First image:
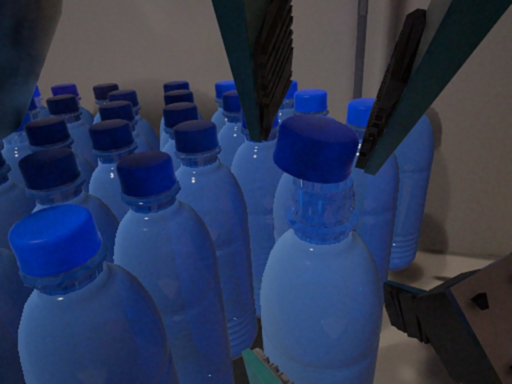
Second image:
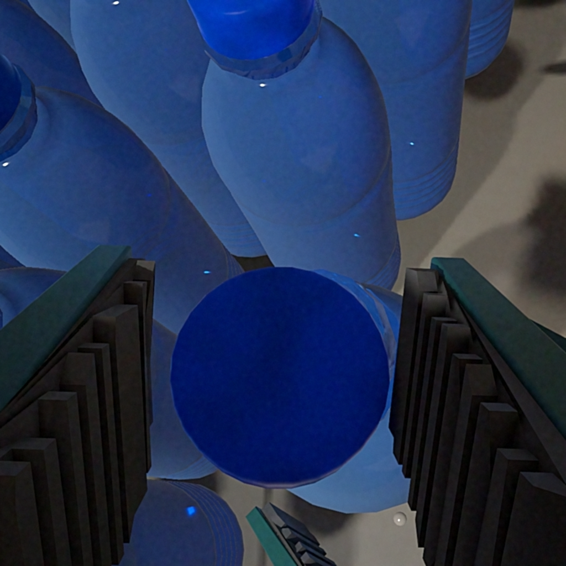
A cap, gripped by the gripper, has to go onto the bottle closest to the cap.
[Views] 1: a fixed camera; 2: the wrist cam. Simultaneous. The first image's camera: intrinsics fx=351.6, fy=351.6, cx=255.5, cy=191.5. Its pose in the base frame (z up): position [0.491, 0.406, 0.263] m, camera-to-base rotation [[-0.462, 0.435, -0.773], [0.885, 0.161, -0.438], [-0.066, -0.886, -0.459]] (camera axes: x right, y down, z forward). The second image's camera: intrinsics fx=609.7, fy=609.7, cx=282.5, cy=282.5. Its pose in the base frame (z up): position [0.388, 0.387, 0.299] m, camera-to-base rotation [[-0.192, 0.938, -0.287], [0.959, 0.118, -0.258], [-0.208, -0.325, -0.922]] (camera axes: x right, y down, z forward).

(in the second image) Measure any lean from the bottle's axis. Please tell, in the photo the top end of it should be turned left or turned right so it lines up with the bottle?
left

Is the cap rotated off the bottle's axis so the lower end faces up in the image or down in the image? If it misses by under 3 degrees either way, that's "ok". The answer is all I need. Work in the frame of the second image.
ok

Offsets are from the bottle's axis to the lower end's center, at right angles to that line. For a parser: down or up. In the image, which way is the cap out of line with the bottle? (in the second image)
down

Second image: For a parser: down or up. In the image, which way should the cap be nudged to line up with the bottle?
up

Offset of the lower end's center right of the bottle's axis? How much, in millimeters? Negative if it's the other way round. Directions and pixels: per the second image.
-3.0

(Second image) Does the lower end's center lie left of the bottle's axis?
yes

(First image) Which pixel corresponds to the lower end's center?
(311, 163)

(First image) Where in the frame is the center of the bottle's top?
(322, 179)

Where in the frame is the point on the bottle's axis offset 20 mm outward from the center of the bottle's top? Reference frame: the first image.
(323, 132)

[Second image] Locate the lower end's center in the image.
(279, 384)

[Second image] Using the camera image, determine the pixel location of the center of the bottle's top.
(311, 336)

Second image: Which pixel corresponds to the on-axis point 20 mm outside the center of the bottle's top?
(287, 300)

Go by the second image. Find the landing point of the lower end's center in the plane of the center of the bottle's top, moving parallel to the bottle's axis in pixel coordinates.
(294, 396)

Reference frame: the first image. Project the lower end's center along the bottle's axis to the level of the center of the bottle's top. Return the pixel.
(311, 190)
